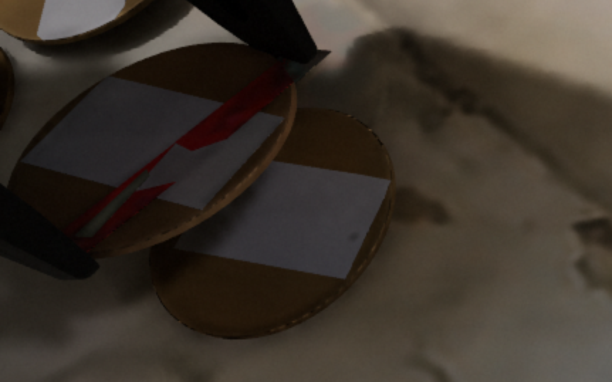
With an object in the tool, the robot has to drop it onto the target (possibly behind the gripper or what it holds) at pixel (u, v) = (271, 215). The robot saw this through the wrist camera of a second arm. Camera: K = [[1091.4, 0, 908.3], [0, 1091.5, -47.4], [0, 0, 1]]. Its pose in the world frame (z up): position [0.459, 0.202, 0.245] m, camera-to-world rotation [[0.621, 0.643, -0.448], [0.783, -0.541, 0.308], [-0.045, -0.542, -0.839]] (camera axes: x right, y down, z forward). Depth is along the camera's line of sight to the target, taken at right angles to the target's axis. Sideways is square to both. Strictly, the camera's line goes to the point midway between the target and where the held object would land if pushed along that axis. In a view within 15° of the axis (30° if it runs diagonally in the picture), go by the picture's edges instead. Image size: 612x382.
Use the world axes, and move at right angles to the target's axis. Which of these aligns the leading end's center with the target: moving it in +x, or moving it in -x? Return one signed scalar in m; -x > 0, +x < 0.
-0.0089
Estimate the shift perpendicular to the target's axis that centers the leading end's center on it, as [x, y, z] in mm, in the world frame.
[8.9, 3.9, 0.0]
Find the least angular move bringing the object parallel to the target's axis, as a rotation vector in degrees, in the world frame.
[8, 12, 0]
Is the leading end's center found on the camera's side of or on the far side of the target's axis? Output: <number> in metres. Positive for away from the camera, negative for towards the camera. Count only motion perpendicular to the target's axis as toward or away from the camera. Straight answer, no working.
0.0098
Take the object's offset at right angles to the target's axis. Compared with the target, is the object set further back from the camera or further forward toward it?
Further back
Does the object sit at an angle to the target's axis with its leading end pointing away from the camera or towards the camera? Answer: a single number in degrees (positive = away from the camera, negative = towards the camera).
-8
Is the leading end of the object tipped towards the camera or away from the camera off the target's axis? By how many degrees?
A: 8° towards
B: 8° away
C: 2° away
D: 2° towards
A
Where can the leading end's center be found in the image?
(159, 144)
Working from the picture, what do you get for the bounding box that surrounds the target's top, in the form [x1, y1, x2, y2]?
[148, 106, 392, 337]
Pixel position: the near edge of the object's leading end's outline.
(242, 192)
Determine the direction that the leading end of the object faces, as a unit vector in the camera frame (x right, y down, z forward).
[0.06, 0.73, 0.68]
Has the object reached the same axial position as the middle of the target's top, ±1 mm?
No
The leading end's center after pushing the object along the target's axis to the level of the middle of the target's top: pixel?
(242, 197)
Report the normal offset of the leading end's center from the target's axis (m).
0.0098 m
